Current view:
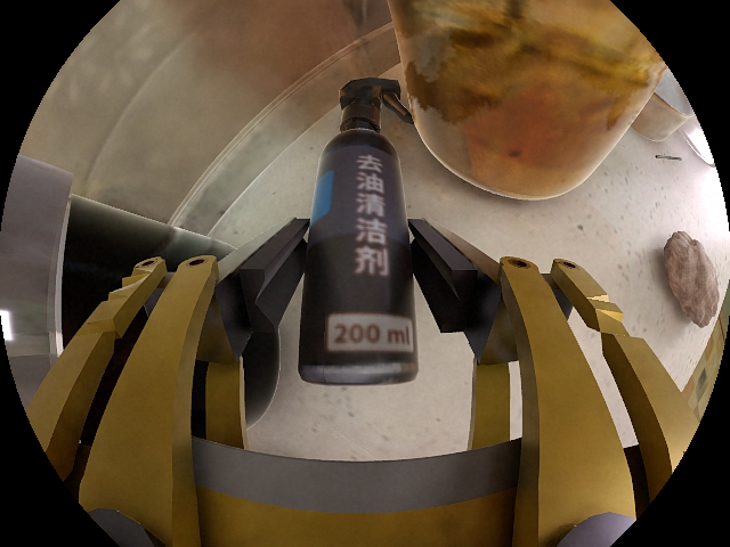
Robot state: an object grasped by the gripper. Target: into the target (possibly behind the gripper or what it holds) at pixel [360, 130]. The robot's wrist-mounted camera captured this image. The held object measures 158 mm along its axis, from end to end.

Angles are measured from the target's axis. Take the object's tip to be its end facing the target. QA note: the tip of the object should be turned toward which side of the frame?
Right
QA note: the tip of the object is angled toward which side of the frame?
Left
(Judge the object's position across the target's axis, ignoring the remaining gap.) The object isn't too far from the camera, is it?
No, it isn't.
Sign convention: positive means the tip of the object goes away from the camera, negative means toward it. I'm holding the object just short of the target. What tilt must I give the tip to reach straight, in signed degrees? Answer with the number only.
-16
